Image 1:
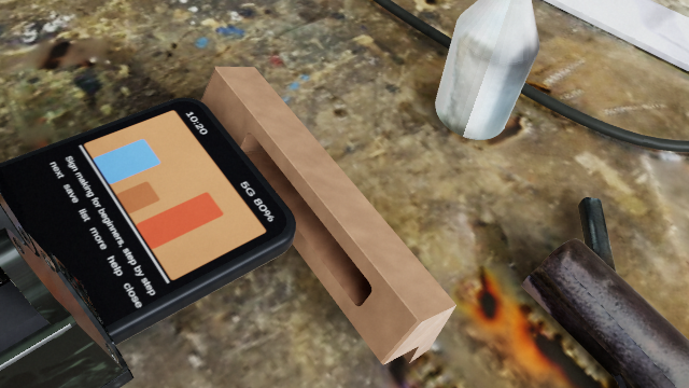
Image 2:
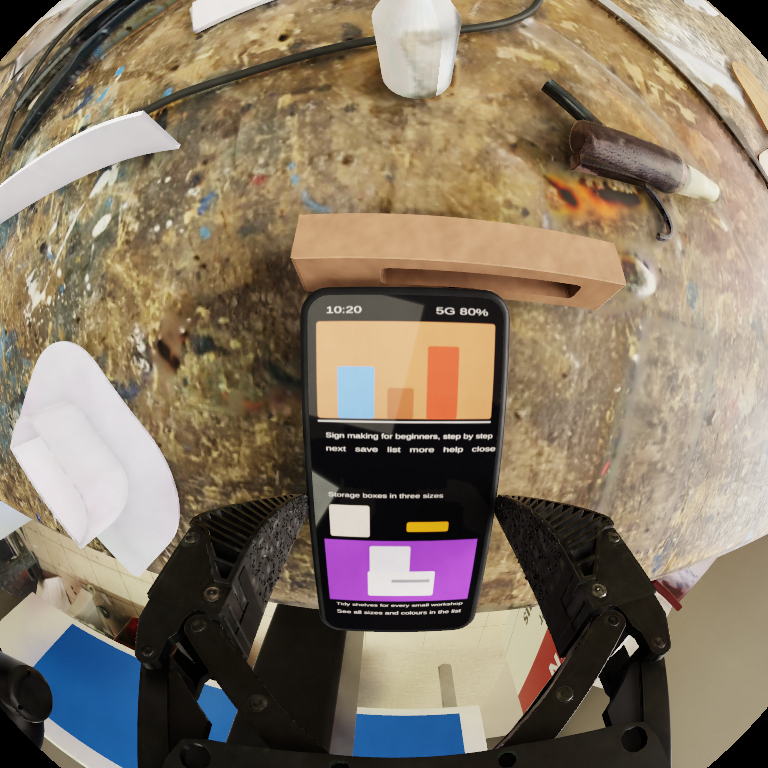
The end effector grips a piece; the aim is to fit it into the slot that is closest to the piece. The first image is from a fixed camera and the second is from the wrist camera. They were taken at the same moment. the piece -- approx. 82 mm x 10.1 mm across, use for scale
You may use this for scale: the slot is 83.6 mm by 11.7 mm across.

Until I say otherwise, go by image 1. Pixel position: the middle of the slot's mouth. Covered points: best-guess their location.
x=300, y=213
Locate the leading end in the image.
x=247, y=162
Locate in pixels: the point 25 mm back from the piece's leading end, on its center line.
x=190, y=187
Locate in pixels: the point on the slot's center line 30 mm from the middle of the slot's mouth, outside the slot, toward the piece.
x=236, y=227
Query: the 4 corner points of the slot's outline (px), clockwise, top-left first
x=248, y=129, x=374, y=288, x=358, y=309, x=238, y=151
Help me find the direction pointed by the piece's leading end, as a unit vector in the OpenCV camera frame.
[0.78, -0.41, 0.47]
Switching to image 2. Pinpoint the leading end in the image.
x=406, y=287
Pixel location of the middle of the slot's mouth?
x=485, y=281
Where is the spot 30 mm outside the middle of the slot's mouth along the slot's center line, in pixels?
x=491, y=353
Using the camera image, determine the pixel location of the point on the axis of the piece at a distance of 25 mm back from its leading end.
x=405, y=351
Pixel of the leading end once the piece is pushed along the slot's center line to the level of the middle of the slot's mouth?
x=406, y=279
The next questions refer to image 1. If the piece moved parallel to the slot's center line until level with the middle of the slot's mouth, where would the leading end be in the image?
x=255, y=161
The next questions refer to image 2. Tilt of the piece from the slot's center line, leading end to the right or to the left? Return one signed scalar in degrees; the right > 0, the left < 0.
3
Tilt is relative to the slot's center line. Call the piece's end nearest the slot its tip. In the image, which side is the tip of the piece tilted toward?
Right
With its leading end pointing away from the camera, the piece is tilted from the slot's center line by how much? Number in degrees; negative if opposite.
-23
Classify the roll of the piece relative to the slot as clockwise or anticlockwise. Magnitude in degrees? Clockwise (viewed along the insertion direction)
0°
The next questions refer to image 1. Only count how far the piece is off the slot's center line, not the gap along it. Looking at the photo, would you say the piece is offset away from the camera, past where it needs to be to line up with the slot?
Yes
